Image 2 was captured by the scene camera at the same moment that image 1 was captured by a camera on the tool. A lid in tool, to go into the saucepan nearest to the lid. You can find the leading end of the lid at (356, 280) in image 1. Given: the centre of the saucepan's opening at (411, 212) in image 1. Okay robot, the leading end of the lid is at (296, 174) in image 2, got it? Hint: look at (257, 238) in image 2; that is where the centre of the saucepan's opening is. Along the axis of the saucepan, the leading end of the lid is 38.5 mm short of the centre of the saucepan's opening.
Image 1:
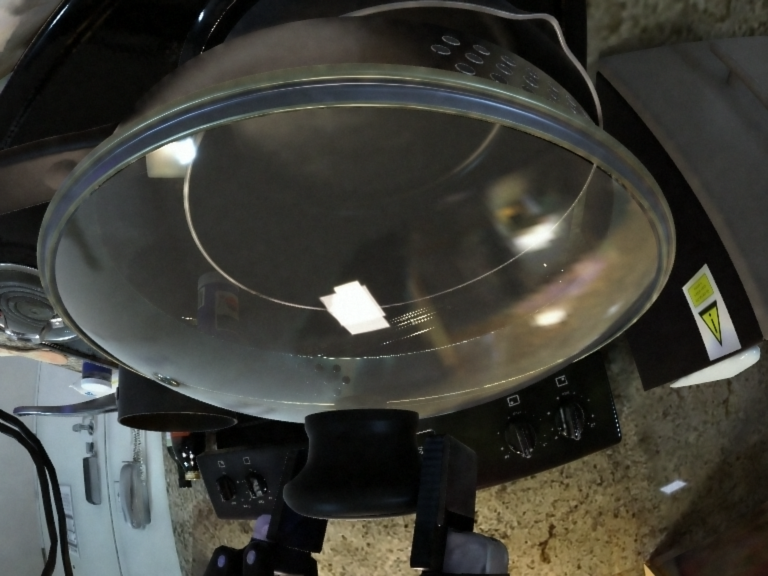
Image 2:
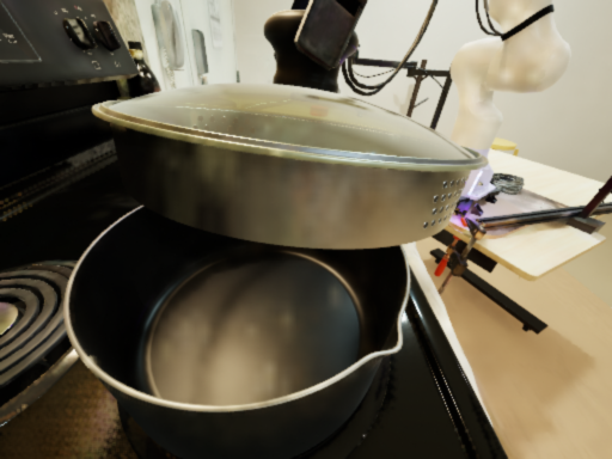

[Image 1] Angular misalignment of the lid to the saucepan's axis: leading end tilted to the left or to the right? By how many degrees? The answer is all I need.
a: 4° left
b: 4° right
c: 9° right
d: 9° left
c
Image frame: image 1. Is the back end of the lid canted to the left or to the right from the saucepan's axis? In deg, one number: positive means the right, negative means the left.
-9
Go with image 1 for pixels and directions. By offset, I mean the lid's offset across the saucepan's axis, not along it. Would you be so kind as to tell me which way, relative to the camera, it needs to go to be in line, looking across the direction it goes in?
Away from the camera
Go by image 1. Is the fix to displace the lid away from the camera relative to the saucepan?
Yes
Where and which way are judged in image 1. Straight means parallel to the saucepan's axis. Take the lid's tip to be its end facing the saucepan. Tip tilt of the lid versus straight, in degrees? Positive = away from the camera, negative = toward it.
+2°
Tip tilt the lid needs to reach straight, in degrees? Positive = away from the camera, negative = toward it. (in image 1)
-2°
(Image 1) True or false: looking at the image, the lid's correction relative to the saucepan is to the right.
True
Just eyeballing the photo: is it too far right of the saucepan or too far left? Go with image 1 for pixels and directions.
It's too far left.
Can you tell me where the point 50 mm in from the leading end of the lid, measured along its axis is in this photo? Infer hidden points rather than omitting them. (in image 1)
(361, 412)
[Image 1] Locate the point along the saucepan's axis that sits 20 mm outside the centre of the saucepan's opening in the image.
(422, 246)
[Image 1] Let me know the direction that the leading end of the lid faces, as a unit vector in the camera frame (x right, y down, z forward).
[-0.06, -0.88, 0.47]
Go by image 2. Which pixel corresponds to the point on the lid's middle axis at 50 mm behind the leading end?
(305, 92)
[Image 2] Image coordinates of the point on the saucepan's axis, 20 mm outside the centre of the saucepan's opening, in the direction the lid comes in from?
(255, 213)
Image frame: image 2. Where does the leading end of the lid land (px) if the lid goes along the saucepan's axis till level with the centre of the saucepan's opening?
(293, 220)
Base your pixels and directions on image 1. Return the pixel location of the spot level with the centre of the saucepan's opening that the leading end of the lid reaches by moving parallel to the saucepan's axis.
(341, 205)
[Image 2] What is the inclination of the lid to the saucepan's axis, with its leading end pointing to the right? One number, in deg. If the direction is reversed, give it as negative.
-4
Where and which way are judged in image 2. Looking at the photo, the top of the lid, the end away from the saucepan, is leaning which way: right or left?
right
